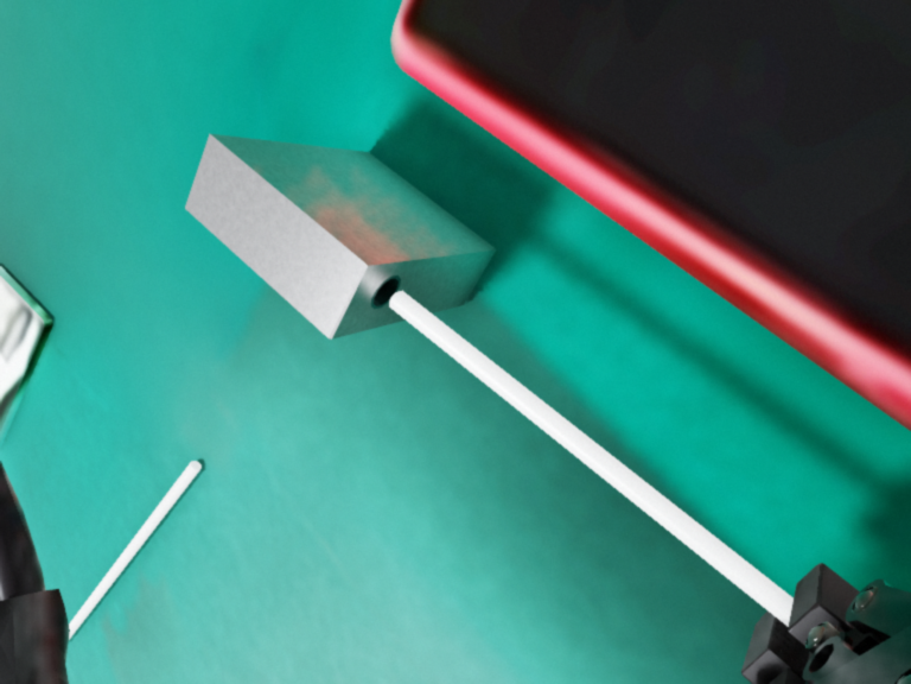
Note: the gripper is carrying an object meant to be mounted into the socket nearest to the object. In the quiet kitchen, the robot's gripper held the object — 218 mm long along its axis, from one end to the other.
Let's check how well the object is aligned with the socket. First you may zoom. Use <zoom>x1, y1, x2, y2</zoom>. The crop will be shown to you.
<zoom>370, 250, 490, 370</zoom>
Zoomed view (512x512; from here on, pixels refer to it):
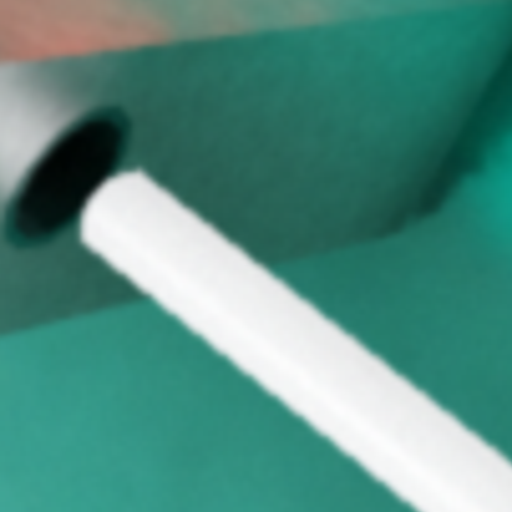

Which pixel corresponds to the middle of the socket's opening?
[68, 178]

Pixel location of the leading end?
[104, 201]

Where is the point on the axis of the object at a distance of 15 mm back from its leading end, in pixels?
[319, 371]

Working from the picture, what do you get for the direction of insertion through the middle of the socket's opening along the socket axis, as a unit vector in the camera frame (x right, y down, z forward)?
[-0.73, -0.61, 0.31]

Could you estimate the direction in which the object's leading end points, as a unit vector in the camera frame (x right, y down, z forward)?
[-0.75, -0.59, 0.29]

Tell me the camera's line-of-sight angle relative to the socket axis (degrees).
65°

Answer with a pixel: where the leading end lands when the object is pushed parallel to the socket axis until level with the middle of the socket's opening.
[87, 187]

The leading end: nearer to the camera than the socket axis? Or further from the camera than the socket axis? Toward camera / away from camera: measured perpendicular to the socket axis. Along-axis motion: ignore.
further

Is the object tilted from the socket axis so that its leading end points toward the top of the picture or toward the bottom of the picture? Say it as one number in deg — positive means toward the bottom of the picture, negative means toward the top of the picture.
1

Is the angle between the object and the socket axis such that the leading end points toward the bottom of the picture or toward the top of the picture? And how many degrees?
down, 1°

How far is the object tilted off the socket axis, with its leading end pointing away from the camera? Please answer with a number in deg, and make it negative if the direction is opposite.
-1
